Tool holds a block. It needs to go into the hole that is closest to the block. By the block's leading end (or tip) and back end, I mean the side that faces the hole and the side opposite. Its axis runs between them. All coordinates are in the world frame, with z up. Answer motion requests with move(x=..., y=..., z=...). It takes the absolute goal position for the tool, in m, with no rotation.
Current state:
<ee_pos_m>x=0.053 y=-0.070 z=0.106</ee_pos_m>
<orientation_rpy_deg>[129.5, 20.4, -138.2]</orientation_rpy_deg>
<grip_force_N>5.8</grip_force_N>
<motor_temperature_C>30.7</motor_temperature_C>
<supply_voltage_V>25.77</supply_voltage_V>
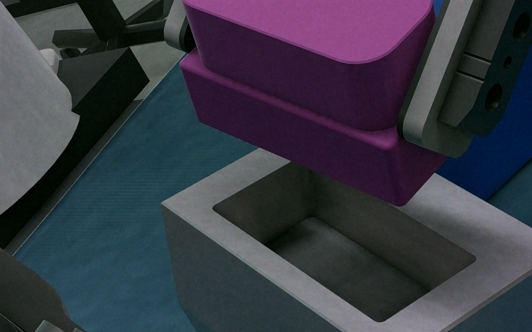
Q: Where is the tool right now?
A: x=0.053 y=-0.070 z=0.106
